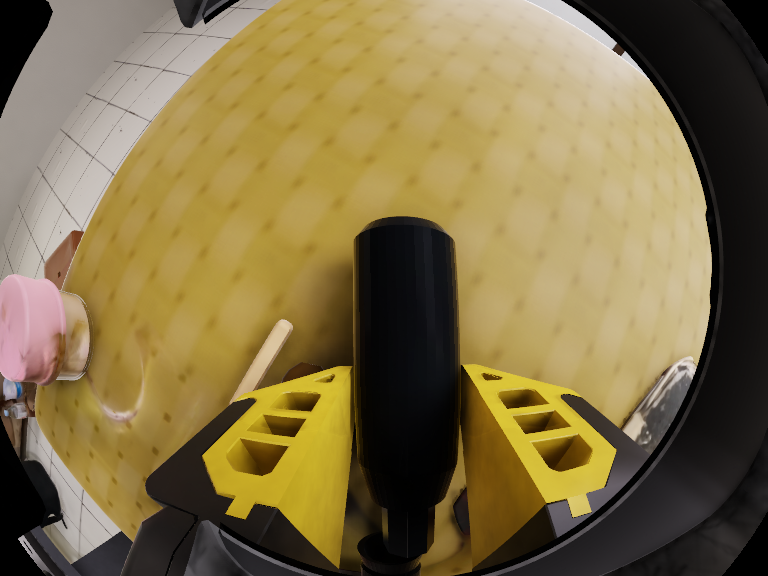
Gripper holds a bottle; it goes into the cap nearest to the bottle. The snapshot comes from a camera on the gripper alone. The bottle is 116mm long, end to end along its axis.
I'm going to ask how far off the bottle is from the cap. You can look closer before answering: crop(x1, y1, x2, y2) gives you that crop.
crop(320, 336, 560, 576)
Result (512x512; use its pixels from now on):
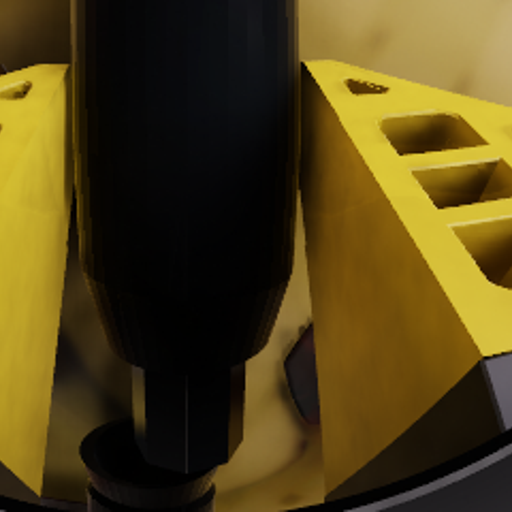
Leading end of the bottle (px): [188, 441]
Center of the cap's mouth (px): [152, 449]
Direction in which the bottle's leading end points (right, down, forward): [0.02, 0.99, -0.15]
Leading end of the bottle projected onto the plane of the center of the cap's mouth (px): [187, 458]

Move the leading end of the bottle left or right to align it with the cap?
Left

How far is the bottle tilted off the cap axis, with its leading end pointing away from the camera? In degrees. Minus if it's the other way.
-0.2

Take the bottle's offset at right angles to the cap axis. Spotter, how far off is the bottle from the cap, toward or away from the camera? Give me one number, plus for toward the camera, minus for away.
+2.8 mm

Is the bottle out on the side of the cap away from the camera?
No
